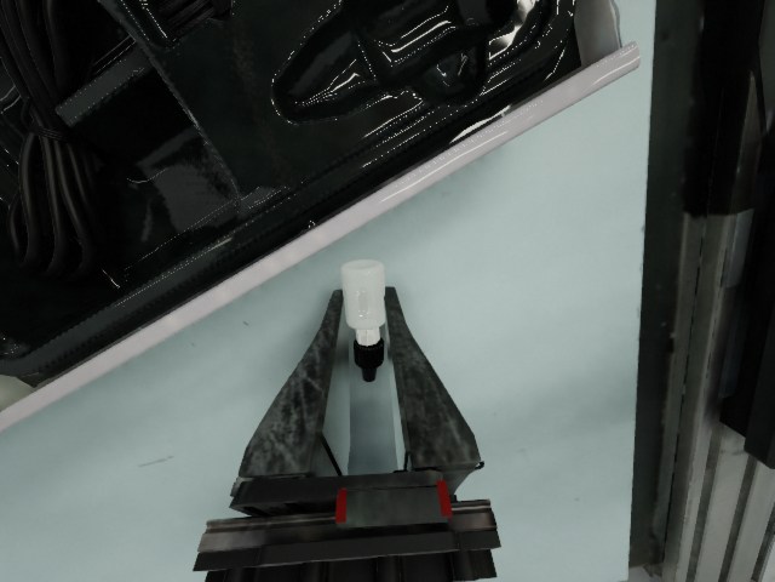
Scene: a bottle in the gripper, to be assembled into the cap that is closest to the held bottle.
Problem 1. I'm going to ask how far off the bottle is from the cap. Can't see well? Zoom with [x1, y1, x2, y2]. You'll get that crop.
[300, 250, 430, 380]
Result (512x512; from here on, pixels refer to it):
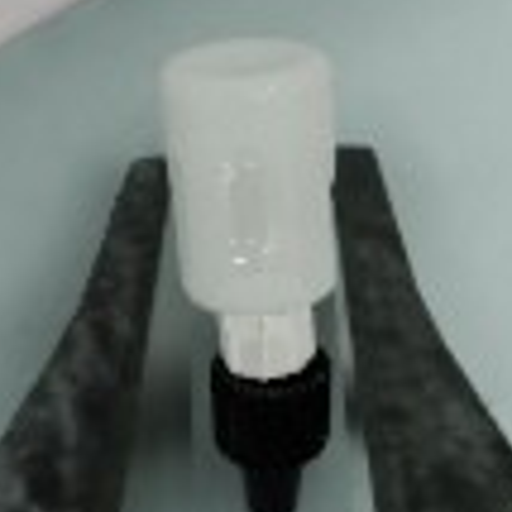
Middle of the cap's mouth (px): (271, 360)
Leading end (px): (268, 354)
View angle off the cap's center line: 61 degrees
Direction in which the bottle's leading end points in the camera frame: [0.05, 0.93, 0.37]
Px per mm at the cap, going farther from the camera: 3.7
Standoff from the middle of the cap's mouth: 1 mm
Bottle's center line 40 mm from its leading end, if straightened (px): (267, 59)
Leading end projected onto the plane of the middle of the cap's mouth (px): (268, 360)
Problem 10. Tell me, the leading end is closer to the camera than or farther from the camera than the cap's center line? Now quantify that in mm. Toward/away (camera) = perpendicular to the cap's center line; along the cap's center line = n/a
0 mm
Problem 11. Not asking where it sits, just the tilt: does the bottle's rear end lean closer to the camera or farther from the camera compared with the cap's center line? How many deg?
Closer, 3 degrees
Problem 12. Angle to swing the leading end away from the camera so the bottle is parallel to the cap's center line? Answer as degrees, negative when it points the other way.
-3
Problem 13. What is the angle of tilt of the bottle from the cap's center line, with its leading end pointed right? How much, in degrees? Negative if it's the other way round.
+4
